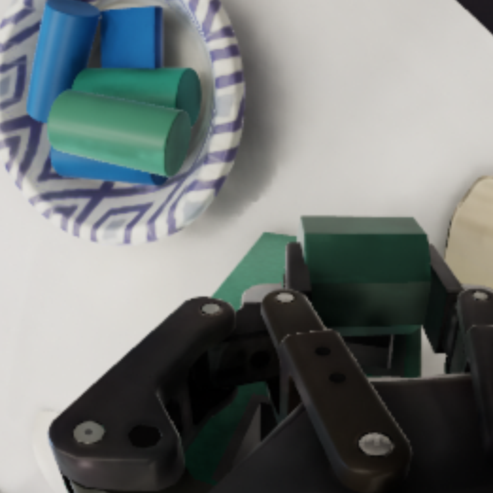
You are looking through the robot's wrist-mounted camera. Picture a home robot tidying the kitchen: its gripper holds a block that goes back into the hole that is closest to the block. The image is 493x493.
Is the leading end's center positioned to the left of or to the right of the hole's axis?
right
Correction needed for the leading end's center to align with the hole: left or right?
left
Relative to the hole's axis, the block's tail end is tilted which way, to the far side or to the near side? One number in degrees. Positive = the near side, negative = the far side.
1
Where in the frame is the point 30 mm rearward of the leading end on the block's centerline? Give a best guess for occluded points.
(360, 247)
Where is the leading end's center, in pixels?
(353, 323)
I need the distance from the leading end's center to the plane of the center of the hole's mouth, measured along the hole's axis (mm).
1 mm
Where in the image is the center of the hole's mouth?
(335, 327)
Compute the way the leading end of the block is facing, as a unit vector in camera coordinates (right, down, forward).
[-0.05, 0.95, 0.32]
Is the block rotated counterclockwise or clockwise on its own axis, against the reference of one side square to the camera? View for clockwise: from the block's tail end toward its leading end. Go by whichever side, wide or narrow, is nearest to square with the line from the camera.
counterclockwise
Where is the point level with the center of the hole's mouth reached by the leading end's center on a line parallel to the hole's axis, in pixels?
(352, 326)
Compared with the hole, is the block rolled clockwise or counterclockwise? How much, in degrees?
counterclockwise, 17°
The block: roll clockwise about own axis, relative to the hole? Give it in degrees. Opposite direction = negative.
-17
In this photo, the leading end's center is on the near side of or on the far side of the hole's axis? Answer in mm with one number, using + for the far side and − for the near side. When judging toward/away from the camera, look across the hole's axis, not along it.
2
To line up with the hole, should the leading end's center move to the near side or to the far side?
near side
